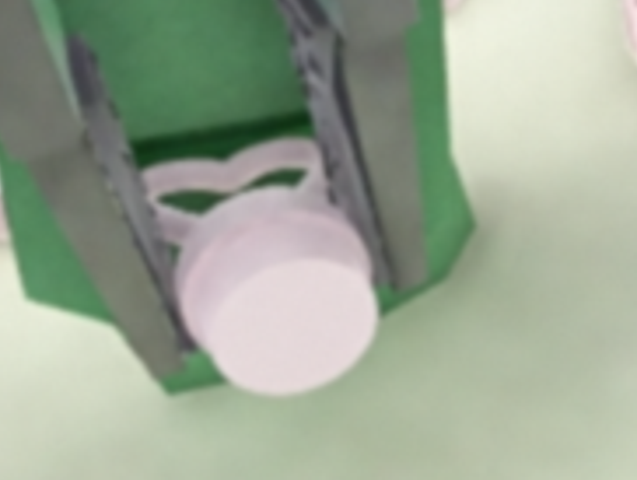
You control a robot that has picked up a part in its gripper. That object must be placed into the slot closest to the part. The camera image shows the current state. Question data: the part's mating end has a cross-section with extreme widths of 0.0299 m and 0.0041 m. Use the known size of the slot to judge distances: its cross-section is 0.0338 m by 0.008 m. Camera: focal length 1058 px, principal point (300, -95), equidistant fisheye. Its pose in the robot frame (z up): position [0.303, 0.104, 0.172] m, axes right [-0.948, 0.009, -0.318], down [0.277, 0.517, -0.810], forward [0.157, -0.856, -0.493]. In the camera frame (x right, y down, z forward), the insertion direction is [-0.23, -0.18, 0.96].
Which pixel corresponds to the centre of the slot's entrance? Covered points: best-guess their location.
(230, 149)

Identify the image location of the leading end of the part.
(220, 159)

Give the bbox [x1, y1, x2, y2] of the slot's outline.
[110, 107, 347, 191]

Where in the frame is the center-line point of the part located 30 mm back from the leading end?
(273, 281)

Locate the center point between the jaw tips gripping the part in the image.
(272, 285)

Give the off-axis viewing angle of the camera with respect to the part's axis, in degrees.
31 degrees

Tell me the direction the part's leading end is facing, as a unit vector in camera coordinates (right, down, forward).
[-0.27, -0.26, 0.93]

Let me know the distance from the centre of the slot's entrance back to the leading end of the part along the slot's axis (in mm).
1 mm

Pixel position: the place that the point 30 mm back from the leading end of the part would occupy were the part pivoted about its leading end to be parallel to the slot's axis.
(264, 263)

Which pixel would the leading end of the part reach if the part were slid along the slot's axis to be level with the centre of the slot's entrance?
(219, 157)

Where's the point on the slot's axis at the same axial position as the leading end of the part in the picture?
(231, 151)

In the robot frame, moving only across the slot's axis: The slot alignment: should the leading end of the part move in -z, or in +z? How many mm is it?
0 mm

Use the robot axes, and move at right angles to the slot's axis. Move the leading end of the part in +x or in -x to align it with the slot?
-x

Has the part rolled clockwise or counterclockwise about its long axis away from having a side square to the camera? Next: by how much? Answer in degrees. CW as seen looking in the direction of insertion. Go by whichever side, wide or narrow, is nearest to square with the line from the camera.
Clockwise, 12 degrees

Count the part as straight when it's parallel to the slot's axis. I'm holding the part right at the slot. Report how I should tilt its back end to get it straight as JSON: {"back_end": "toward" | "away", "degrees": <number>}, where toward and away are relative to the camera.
{"back_end": "toward", "degrees": 5}

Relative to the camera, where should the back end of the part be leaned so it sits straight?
Toward the camera

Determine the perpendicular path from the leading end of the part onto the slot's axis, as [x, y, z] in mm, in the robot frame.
[-1.7, -0.7, 0.3]

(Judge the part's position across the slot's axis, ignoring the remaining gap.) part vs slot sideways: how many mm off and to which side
2 mm, left

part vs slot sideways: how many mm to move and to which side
2 mm, right

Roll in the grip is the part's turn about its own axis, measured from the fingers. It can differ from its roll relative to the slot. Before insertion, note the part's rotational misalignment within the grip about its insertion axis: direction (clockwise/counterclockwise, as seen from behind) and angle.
Clockwise, 9°

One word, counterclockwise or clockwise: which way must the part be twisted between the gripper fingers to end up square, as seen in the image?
counterclockwise

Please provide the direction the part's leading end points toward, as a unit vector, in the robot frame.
[0.33, -0.93, -0.16]

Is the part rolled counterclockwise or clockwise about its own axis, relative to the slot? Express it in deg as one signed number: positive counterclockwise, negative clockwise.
1
